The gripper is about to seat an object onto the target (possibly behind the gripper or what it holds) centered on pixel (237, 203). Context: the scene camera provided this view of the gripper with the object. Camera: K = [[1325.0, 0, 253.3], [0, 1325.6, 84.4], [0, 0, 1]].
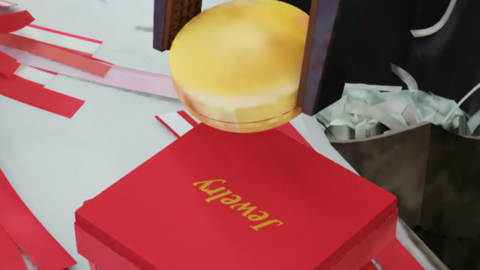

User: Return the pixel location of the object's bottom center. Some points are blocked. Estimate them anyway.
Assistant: [250, 81]
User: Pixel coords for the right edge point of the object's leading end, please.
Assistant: [323, 75]
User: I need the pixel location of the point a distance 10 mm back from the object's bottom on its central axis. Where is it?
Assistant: [248, 62]
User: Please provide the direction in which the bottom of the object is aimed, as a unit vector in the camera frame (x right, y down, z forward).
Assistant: [0.11, 0.70, 0.71]
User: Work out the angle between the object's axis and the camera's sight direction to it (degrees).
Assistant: 45
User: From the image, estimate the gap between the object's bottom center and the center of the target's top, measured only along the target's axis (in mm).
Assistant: 37.7
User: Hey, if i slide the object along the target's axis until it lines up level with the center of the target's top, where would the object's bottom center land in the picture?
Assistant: [251, 154]
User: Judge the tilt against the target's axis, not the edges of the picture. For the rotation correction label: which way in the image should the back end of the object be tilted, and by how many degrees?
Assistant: Right, 6°
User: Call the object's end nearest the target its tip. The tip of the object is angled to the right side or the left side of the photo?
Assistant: It is angled to the right side.
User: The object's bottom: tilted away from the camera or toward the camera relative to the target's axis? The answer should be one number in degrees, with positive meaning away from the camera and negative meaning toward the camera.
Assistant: +7
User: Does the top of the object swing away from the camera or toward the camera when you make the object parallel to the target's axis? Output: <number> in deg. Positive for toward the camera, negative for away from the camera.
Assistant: -7
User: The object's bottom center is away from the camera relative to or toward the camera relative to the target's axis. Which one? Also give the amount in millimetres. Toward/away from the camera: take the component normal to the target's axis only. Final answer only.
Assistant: 28.7 mm away
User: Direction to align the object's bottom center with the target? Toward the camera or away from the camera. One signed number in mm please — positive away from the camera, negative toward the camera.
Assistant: -28.7
